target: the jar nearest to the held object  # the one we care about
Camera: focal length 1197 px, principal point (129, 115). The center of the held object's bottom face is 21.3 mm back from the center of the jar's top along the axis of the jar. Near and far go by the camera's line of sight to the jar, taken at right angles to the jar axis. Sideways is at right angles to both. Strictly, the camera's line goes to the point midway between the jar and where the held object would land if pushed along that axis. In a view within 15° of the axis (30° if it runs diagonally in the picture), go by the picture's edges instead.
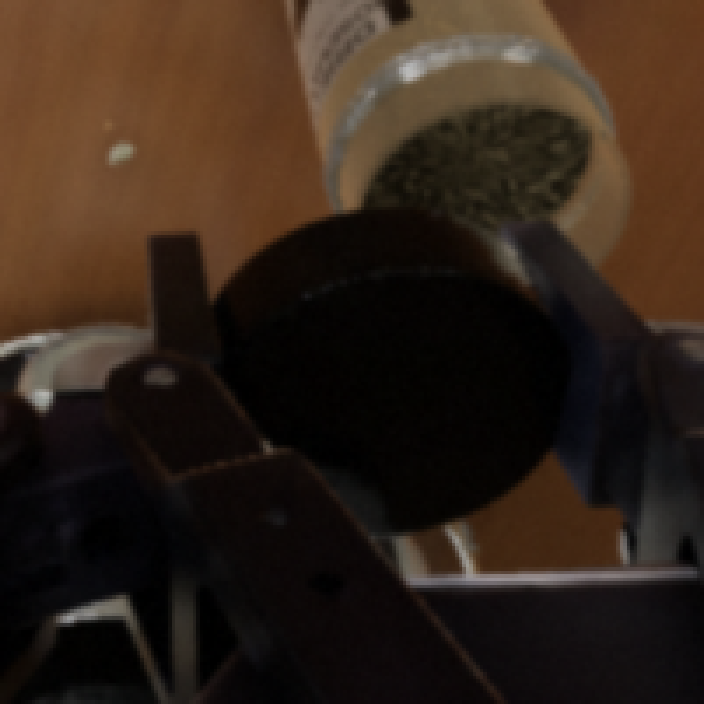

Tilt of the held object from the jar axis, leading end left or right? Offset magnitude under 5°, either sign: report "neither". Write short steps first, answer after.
Leading end at (369, 346)
10 mm back along its center line: (387, 402)
If it were straight, that would be at (382, 403)
The difference has a component of 5.0 px right
At about 8.24 px/mm, that's 5.0 / 8.24 = 0.6 mm
Its back end leans asin(0.6 / 10) = 3° that way, so its leading end points left
So: neither

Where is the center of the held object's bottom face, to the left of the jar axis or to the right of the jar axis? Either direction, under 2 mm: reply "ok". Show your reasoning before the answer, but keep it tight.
Leading end at (369, 346), jar at (489, 215)
Gap along the axis ≈ 21.3 mm
Pushed straight on, it lands at (345, 243)
Its miss has a component of 146.5 px left
Scale that way ≈ 7.12 px/mm
Offset = 146.5 / 7.12 = 20.6 mm
So: left

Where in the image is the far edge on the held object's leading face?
(410, 459)

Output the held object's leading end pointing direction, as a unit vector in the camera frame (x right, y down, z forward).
[-0.05, -0.51, 0.86]

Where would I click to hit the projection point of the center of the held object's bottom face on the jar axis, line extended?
(531, 317)
